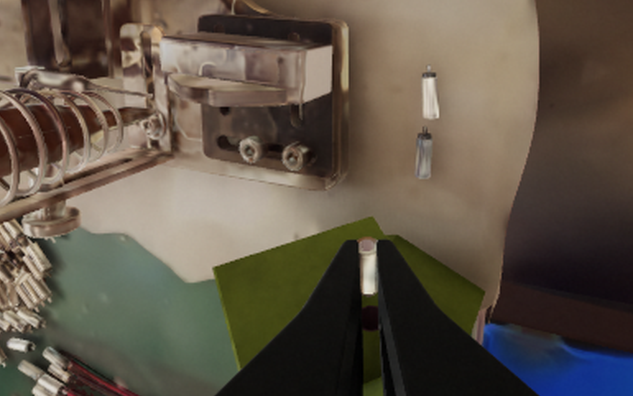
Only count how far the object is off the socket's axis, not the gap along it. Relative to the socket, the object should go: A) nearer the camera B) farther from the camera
B

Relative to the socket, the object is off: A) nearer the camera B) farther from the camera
A

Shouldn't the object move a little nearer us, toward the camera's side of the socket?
No
